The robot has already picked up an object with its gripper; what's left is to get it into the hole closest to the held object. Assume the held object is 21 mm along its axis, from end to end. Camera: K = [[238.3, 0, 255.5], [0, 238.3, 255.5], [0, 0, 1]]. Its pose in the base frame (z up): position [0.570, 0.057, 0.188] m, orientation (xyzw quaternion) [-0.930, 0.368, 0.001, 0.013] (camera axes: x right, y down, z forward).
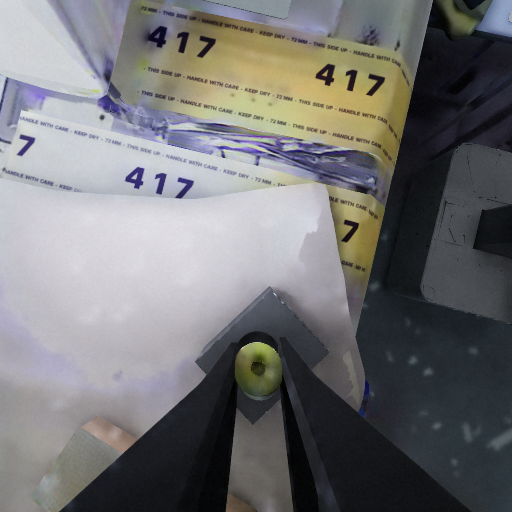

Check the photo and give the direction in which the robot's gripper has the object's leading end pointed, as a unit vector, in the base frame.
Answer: [-0.38, -0.42, -0.82]

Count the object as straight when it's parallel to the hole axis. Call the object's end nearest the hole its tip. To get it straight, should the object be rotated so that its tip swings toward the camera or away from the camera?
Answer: Toward the camera

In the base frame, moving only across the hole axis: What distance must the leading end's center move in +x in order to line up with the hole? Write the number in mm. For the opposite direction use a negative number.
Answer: -0.4

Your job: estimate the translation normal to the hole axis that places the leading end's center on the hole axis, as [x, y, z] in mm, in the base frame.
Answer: [-0.4, 0.1, 0.0]

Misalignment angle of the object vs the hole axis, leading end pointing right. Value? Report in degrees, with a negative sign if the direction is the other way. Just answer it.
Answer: 1

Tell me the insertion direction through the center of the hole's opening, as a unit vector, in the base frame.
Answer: [0.00, 0.00, -1.00]
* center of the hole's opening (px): (258, 354)
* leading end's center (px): (258, 375)
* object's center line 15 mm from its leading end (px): (258, 369)
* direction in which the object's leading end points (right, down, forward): [0.02, 0.59, 0.81]
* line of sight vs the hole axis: 21°
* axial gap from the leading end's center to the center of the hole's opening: 25.8 mm
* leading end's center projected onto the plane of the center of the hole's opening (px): (258, 353)
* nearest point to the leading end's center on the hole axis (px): (257, 376)
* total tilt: 34°
